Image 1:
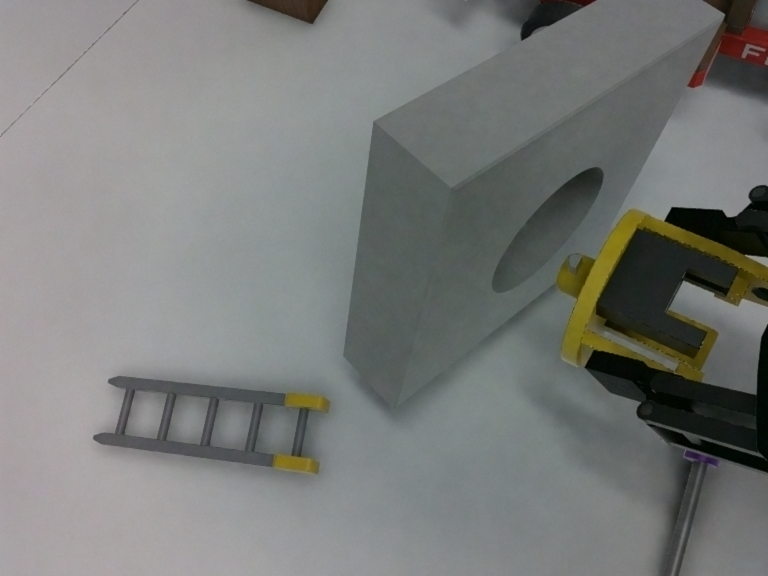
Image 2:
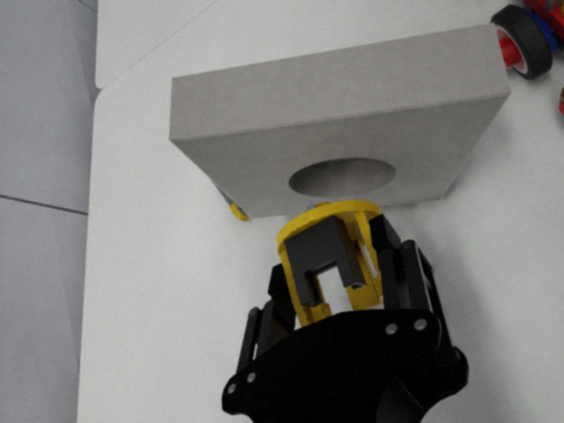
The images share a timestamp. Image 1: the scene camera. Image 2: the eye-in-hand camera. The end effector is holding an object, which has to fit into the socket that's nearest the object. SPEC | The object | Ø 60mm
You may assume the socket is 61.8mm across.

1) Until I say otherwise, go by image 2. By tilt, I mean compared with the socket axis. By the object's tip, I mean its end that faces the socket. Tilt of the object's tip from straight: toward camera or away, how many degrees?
Away, 10°
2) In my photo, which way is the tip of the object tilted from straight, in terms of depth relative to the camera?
Away from the camera
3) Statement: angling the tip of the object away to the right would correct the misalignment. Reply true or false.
true
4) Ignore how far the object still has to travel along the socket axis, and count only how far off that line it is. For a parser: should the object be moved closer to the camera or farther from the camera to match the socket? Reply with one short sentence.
It should be moved farther from the camera.
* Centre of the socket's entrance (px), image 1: (548, 232)
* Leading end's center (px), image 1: (563, 269)
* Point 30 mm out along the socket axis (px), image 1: (608, 282)
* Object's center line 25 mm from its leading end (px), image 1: (627, 297)
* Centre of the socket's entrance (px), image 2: (341, 180)
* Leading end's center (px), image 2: (321, 207)
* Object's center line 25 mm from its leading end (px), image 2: (334, 247)
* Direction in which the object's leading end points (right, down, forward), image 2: [-0.23, -0.85, 0.47]
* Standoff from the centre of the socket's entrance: 16.8 mm
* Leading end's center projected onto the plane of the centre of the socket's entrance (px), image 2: (319, 180)
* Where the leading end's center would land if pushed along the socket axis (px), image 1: (529, 241)
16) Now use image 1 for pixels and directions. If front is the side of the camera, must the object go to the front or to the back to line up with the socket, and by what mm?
To the back, 11.4 mm.
